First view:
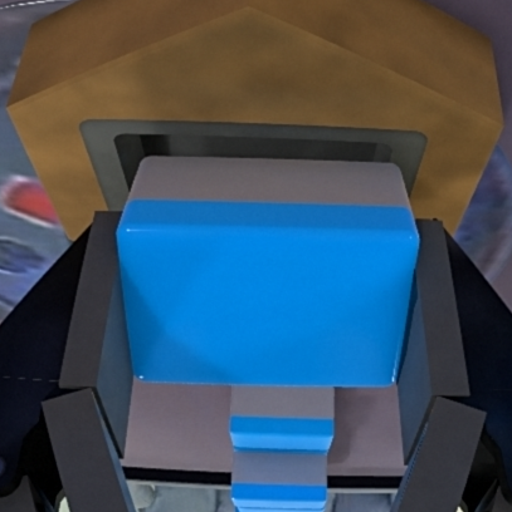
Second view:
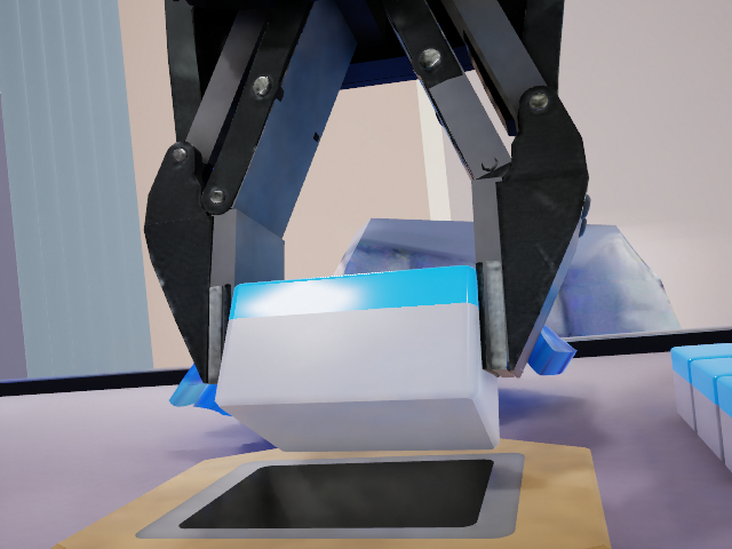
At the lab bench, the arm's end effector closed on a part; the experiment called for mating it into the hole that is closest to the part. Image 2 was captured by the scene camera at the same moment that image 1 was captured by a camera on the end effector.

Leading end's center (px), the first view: (268, 234)
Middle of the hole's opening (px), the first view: (253, 190)
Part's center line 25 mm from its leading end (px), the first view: (266, 310)
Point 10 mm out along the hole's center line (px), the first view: (250, 231)
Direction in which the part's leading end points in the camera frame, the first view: [-0.05, -0.56, 0.83]
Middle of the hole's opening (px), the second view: (348, 490)
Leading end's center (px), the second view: (363, 429)
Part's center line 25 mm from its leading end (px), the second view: (370, 317)
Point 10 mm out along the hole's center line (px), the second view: (343, 441)
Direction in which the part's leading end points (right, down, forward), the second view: [-0.06, 0.88, -0.48]
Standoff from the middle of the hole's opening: 1.18 cm
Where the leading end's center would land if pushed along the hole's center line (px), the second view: (369, 486)
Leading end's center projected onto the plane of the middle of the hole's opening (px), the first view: (270, 186)
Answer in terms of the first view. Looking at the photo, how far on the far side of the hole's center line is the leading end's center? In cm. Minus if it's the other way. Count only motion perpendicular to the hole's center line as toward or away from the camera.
-0.24
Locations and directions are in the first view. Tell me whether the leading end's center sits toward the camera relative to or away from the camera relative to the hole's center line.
Toward
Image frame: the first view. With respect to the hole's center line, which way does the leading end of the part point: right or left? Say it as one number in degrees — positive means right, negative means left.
0
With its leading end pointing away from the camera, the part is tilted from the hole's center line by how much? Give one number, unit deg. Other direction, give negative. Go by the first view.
30
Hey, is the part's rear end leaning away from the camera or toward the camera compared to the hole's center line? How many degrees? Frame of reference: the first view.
Toward, 30 deg
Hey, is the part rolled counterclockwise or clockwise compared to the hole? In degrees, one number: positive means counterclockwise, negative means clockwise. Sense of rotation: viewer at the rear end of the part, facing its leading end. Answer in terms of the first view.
0
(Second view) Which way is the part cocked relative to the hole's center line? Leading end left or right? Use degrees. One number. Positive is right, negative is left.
-10
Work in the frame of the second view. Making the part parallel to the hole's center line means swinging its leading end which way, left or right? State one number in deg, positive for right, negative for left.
10
